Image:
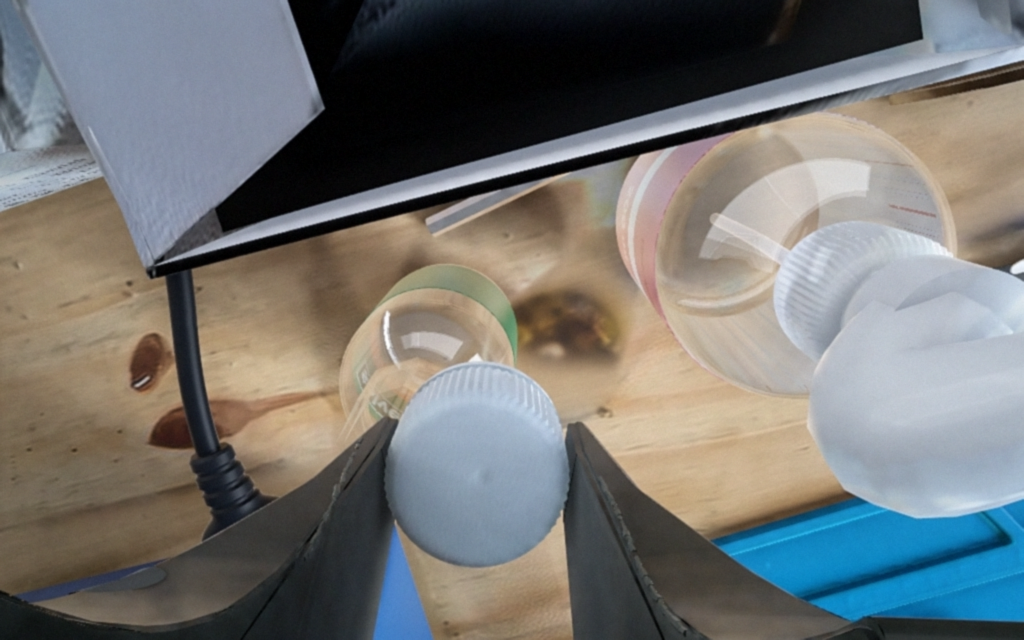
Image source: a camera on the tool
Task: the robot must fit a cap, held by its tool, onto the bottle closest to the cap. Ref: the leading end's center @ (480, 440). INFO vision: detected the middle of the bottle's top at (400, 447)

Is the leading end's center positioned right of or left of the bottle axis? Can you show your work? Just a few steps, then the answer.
Leading end at (480, 440), bottle at (400, 447)
Gap along the axis ≈ 6.8 mm
Pushed straight on, it lands at (482, 427)
Its miss has a component of 74.0 px right
Scale that way ≈ 4.9 px/mm
Offset = 74.0 / 4.9 = 15.1 mm
Answer: right
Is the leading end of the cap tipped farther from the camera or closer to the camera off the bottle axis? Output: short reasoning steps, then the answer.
Leading end at (480, 440)
20 mm back along its center line: (476, 477)
If it were straight, that would be at (474, 486)
The difference has a component of 9.5 px closer to the camera
At about 5.41 px/mm, that's 9.5 / 5.41 = 1.8 mm
Its back end leans asin(1.8 / 20) = 5° that way, so its leading end points farther from the camera
Answer: farther
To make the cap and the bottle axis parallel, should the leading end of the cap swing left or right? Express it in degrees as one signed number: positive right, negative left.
0
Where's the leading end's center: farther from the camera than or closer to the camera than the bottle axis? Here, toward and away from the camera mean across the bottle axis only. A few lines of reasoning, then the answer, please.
Leading end at (480, 440), bottle at (400, 447)
Gap along the axis ≈ 6.8 mm
Pushed straight on, it lands at (482, 427)
Its miss has a component of 40.0 px closer to the camera
Scale that way ≈ 4.55 px/mm
Offset = 40.0 / 4.55 = 8.8 mm
Answer: closer
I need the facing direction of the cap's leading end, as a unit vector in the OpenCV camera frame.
[-0.01, -0.16, 0.99]
